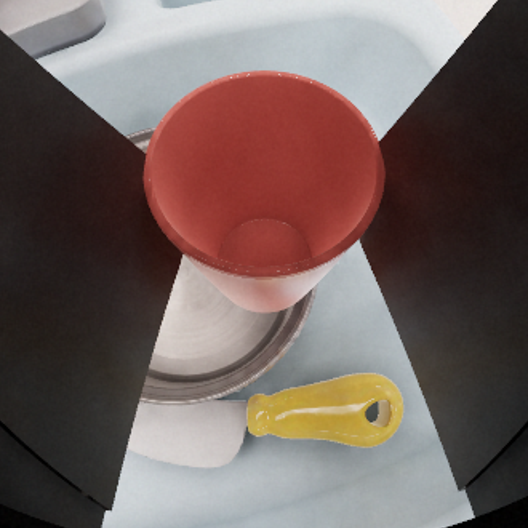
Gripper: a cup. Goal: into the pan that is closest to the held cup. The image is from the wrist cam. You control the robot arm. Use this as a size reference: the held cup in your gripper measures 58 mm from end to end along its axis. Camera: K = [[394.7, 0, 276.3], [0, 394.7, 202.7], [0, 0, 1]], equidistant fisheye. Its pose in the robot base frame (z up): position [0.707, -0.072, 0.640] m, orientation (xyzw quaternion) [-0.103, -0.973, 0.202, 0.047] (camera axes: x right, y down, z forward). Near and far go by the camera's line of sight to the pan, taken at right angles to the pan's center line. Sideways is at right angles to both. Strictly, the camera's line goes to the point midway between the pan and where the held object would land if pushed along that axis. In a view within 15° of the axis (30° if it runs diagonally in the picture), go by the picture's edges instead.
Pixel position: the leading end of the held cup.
x=264, y=263

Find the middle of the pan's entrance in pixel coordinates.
x=168, y=251

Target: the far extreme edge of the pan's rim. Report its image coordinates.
x=136, y=137

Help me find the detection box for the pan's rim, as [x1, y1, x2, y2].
[41, 129, 313, 399]

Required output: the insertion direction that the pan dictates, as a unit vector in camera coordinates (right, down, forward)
[-0.05, 0.40, 0.91]

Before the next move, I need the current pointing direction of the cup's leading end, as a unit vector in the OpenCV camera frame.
[-0.02, 0.45, 0.89]

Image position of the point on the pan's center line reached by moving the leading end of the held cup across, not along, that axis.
x=163, y=245

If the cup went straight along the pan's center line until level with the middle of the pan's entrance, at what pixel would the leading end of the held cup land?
x=264, y=268

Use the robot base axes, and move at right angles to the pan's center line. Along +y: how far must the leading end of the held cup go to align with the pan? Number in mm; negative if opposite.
-12

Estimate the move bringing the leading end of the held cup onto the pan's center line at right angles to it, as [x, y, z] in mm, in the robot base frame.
[29.8, -11.7, 0.0]

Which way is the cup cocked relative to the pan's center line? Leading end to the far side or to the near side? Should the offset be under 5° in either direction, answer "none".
none

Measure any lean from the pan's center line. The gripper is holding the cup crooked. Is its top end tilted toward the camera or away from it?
away

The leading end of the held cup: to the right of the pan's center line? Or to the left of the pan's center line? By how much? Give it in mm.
Right, 28 mm

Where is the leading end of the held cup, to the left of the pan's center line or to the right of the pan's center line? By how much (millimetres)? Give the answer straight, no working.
Right, 28 mm

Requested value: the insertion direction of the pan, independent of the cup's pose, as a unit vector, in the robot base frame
[0.00, 0.00, -1.00]

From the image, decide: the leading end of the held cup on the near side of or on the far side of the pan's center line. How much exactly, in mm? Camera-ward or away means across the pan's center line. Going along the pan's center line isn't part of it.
Near side, 16 mm

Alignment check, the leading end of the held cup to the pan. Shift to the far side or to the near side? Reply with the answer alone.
Far side

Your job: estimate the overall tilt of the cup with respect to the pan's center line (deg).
3.6°
